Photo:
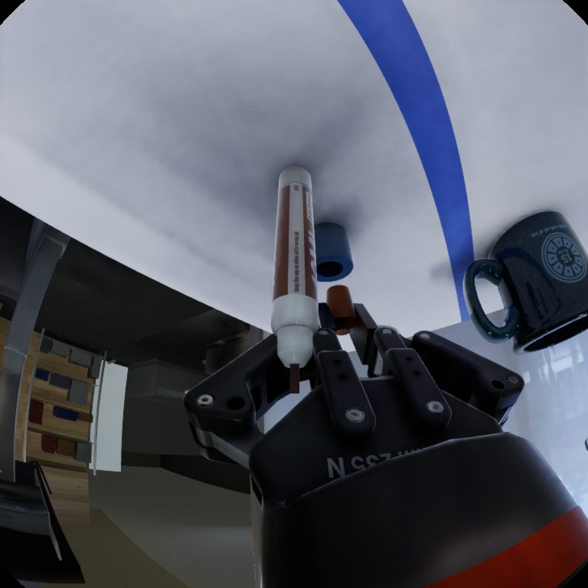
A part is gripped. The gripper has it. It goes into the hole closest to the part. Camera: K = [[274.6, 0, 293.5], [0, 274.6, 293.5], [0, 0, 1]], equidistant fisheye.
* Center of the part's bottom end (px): (337,291)
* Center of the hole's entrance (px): (329,269)
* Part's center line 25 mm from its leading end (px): (342,327)
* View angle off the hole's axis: 57°
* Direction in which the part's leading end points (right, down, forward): [-0.01, -0.84, 0.54]
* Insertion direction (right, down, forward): [-0.03, -0.88, 0.47]
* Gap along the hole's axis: 17.2 mm
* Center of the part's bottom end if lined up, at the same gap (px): (331,292)
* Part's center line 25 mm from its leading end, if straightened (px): (342,328)
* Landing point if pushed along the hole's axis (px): (335,268)
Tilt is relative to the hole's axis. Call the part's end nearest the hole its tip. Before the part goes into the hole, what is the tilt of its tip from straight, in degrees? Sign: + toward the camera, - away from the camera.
-5°
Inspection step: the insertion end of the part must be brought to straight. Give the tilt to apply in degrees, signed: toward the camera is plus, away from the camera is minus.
5°
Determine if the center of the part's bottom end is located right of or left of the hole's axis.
Right
